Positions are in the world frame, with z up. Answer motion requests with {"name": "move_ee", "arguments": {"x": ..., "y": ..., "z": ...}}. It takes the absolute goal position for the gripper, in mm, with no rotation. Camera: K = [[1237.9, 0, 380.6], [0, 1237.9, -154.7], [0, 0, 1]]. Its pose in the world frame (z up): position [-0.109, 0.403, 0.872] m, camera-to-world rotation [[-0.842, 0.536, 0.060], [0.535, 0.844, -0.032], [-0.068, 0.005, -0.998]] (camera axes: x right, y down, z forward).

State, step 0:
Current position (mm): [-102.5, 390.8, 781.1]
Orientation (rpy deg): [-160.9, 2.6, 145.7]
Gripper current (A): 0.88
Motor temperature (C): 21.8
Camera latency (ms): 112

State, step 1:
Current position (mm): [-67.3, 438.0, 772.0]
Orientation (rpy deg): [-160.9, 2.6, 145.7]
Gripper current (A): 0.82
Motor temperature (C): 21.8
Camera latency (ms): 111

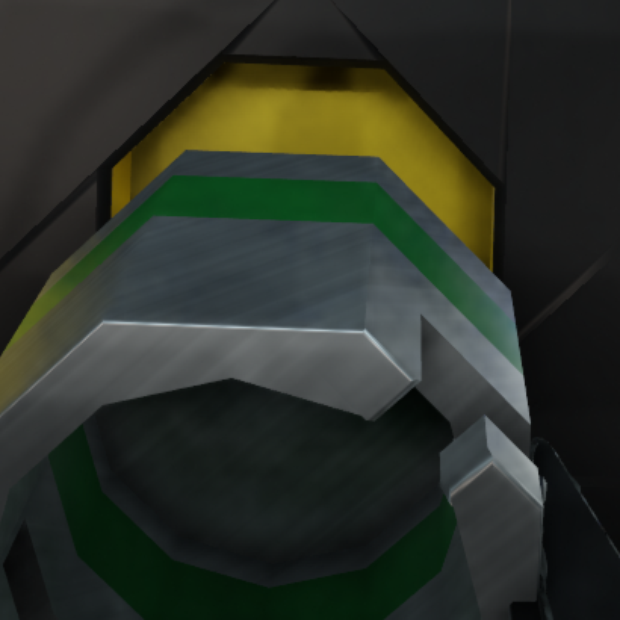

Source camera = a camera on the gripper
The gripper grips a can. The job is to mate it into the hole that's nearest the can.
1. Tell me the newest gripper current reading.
0.82 A

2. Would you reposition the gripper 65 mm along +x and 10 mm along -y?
{"name": "move_ee", "arguments": {"x": -2.3, "y": 428.0, "z": 772.0}}

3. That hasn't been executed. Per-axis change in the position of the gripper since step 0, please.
[35.2, 47.2, -9.1]
